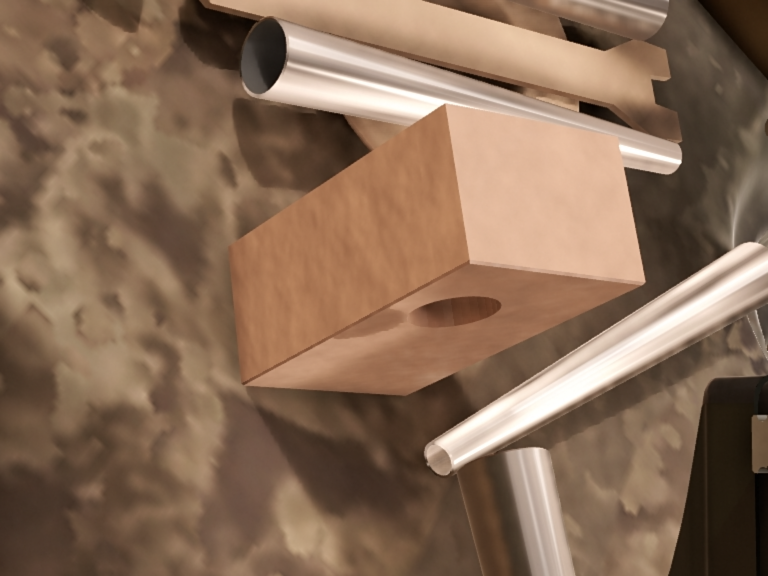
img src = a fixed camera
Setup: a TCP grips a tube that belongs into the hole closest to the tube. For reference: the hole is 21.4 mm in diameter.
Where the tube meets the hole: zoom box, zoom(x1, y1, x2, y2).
zoom(360, 200, 730, 570)
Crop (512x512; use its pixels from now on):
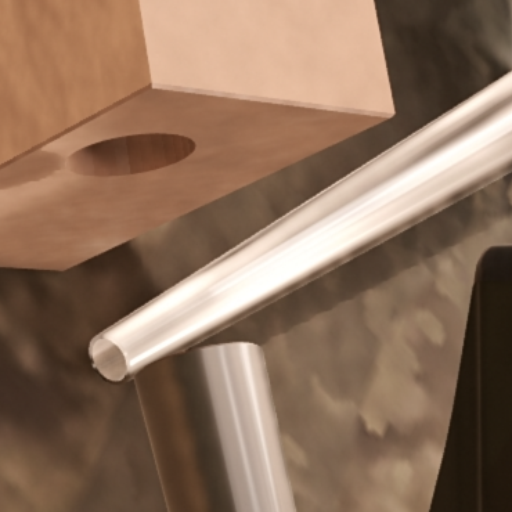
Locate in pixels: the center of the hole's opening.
(130, 155)
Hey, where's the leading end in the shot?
(197, 362)
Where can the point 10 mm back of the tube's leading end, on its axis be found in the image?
(212, 423)
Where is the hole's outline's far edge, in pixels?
(133, 174)
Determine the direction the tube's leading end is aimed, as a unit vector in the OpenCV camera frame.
[-0.20, -0.92, 0.33]
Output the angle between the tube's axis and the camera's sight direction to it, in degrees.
77
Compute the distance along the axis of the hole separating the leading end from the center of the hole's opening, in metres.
0.0354
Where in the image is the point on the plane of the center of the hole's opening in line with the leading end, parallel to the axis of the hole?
(164, 149)
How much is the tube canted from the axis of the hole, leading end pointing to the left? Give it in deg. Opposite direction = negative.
4
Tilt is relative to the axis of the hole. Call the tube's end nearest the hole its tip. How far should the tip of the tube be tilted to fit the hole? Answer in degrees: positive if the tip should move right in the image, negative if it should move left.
+4°
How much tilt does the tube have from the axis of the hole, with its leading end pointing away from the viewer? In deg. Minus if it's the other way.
1
